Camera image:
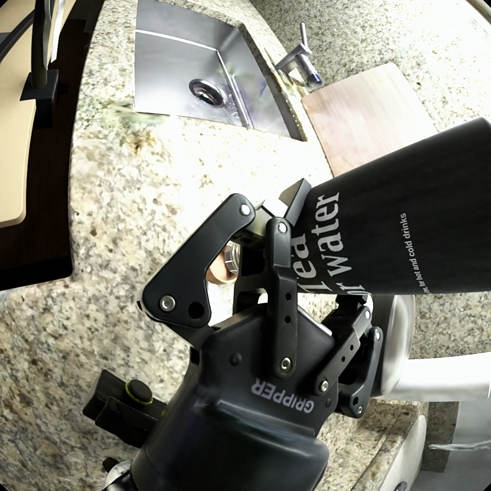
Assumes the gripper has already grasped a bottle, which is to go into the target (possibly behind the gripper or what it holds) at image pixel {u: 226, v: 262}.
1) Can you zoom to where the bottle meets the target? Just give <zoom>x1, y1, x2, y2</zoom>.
<zoom>210, 120, 430, 340</zoom>
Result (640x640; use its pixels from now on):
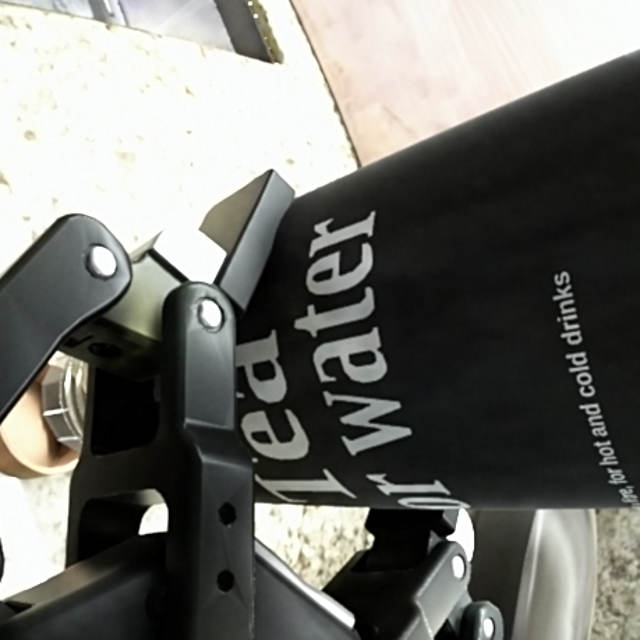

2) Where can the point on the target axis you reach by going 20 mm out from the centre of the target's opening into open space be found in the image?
[77, 404]

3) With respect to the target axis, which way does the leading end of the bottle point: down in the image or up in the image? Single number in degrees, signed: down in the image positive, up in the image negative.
-4

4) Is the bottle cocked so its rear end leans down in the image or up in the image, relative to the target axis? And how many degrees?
down, 4°

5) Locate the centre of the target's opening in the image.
[48, 414]

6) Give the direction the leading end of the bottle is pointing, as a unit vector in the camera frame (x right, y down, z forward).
[-0.47, 0.13, 0.87]

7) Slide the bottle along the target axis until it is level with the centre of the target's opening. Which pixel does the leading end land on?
[49, 413]

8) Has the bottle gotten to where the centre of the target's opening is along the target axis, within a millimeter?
no

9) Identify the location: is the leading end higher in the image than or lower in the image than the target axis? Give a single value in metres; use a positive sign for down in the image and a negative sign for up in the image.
-0.0002

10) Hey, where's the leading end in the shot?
[93, 398]

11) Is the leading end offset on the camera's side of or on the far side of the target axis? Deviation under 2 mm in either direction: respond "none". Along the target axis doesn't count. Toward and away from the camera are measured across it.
none

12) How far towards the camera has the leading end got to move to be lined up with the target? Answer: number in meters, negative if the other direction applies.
0.0007

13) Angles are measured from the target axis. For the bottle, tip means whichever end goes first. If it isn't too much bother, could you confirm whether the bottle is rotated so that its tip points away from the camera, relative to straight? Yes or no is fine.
Yes

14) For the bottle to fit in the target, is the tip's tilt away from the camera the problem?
Yes

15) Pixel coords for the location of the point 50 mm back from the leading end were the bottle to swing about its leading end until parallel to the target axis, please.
[188, 364]
